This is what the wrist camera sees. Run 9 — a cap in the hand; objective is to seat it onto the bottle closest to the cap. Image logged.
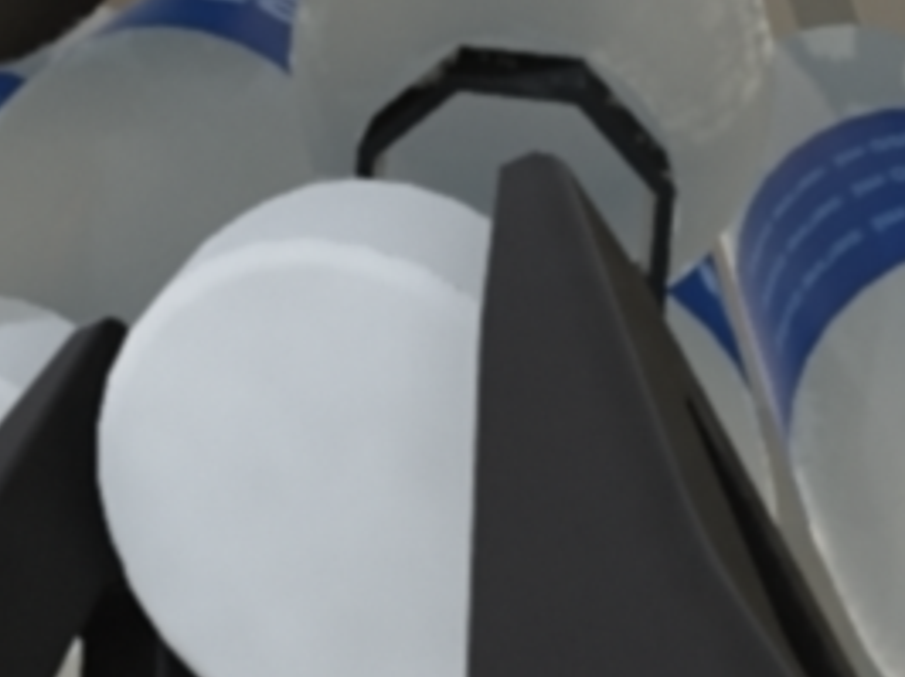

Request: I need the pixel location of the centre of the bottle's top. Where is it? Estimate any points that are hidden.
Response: (506, 232)
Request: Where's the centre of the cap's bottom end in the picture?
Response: (381, 406)
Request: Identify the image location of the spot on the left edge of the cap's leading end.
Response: (171, 335)
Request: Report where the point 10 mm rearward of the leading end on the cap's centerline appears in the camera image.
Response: (339, 490)
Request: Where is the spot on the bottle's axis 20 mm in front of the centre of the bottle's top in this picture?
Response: (493, 373)
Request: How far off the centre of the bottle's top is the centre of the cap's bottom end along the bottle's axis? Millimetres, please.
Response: 15.0 mm
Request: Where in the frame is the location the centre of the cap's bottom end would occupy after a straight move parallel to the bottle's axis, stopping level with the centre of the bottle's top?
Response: (409, 297)
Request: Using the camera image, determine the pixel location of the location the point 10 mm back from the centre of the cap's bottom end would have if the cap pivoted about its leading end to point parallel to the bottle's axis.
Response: (357, 504)
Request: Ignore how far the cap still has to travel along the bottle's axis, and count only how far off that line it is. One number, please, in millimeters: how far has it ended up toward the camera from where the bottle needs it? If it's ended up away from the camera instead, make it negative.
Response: -7.0 mm
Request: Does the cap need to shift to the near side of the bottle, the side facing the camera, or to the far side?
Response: near
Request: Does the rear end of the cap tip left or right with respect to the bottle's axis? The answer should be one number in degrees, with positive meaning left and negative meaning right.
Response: 6.4
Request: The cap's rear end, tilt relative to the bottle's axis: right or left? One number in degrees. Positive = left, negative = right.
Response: 6.4
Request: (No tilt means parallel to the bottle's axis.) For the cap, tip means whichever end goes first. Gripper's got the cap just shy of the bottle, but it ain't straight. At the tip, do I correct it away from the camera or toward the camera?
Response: Toward
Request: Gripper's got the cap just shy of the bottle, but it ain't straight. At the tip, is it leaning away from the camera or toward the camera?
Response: Away
